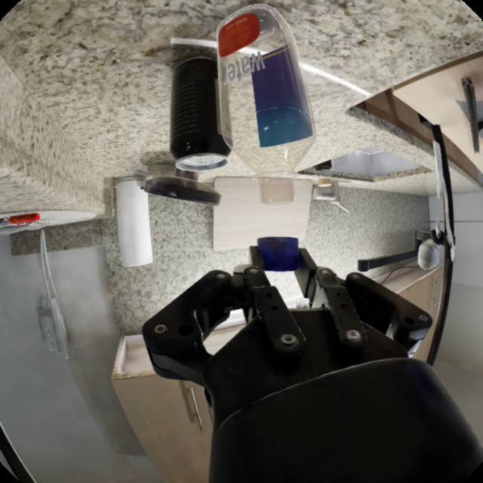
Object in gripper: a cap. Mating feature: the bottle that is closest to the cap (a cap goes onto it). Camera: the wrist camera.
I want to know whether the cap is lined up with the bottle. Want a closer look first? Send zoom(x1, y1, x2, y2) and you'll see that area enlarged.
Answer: zoom(220, 190, 340, 310)
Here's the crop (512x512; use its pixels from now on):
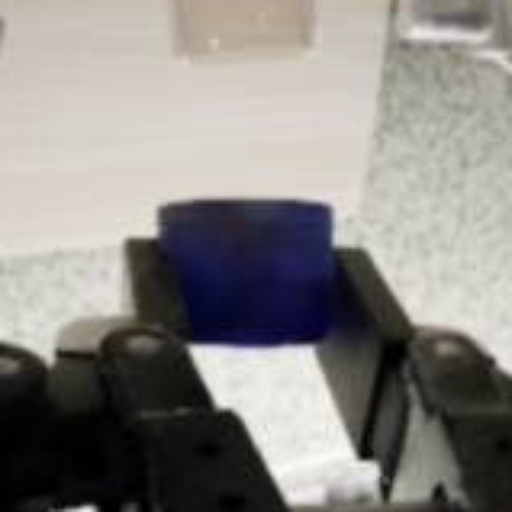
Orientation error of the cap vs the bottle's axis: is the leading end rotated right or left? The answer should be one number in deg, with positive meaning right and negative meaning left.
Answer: 4
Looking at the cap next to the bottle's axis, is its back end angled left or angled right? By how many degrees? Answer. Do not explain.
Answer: left, 4°
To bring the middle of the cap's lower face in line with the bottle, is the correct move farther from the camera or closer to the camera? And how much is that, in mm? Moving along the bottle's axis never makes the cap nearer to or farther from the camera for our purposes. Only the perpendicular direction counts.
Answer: Can't tell exactly from this view: somewhere between 15.0 mm closer and 11.0 mm farther. I'd look again from closer, or from another side.
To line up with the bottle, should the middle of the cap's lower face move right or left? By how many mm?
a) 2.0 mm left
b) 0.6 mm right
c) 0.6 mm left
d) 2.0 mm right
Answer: d
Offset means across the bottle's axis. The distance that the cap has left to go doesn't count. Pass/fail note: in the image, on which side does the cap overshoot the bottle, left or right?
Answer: Left
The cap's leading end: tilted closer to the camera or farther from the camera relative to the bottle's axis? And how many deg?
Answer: farther, 10°
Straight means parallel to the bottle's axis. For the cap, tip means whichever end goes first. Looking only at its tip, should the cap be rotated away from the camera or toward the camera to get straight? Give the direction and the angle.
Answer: Toward the camera, 10°
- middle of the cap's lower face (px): x=245, y=208
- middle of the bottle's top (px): x=246, y=57
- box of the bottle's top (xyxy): [169, 48, 323, 66]
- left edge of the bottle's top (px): x=168, y=63
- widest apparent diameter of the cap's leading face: 177 px
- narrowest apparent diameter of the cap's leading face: 20 px
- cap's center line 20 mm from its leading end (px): x=244, y=324
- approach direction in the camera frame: [-0.08, -0.99, -0.07]
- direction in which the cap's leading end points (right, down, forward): [0.01, -1.00, 0.10]
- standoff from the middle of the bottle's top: 25.1 mm
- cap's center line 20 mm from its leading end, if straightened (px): x=251, y=322
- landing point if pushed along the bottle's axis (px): x=234, y=62
